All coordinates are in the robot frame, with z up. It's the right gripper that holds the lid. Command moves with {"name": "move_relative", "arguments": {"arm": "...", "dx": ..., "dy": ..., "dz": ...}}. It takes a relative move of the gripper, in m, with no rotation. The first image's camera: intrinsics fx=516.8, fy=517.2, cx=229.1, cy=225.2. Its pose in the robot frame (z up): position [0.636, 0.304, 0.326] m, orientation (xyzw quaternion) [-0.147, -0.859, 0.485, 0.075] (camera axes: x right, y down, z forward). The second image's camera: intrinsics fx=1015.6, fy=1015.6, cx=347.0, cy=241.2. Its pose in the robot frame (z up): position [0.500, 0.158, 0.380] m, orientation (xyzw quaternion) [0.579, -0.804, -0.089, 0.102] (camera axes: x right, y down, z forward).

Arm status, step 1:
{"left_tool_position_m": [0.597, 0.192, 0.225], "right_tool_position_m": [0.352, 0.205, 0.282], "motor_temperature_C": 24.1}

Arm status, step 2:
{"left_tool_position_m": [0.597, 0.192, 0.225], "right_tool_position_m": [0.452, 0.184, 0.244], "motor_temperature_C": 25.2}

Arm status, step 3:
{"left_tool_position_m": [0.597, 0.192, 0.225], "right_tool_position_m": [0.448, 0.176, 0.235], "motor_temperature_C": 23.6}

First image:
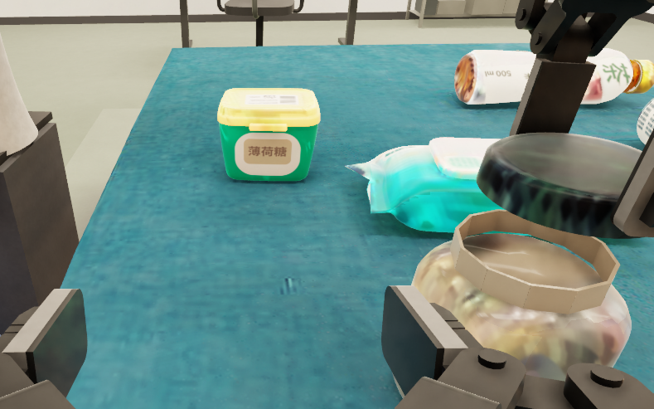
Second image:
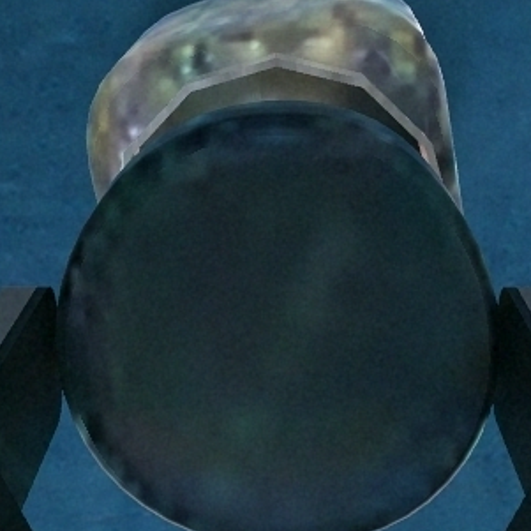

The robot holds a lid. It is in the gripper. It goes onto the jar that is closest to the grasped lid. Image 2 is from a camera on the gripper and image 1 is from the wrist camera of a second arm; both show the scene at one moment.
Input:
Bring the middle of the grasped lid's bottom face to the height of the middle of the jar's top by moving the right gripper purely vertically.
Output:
{"name": "move_relative", "arguments": {"arm": "right", "dx": 0.000, "dy": 0.000, "dz": -0.024}}
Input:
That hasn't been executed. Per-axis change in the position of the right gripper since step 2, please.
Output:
[-0.004, -0.008, -0.009]
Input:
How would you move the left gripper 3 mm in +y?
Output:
{"name": "move_relative", "arguments": {"arm": "left", "dx": 0.000, "dy": 0.003, "dz": 0.000}}
